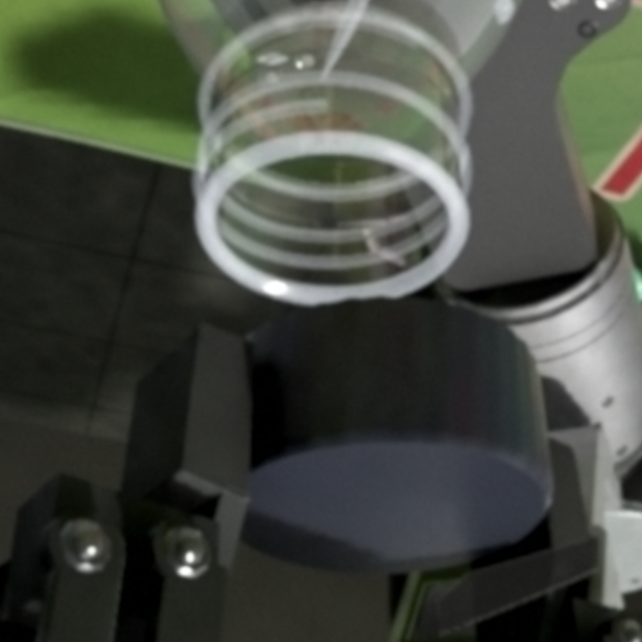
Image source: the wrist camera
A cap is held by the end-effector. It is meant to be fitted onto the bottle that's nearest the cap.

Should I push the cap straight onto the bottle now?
No. Tilt the cap's rear end 3° away from the viewer, pivoting on its leading end. Shift the cap 6.4 mm to the left and 15.2 mm toward the viewer. Then slide it straight on.

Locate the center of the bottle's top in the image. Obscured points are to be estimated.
(330, 234)

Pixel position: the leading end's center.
(380, 389)

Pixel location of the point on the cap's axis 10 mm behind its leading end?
(382, 459)

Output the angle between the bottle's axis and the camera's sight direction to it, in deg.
53

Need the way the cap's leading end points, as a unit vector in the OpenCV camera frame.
[-0.03, -0.78, 0.63]

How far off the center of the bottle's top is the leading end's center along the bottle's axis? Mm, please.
13.0 mm

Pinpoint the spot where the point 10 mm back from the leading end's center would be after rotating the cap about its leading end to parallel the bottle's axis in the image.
(380, 460)

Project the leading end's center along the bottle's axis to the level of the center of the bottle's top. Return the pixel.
(380, 303)
